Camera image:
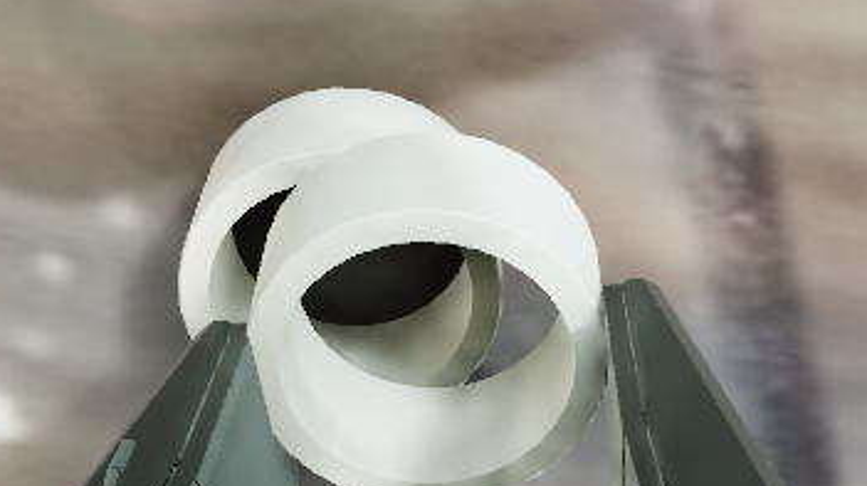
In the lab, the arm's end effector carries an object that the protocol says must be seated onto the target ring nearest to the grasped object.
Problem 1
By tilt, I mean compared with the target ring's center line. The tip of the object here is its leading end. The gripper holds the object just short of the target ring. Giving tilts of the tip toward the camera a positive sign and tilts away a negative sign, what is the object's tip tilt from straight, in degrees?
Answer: +3°
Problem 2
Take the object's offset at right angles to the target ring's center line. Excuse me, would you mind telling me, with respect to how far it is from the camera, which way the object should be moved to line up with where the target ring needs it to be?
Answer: Farther from the camera
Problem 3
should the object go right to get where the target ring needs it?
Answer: no
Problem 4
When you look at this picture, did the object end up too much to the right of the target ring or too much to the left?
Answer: right
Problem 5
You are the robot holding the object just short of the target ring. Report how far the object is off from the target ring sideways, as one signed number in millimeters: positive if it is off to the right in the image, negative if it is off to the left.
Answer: +5.7 mm
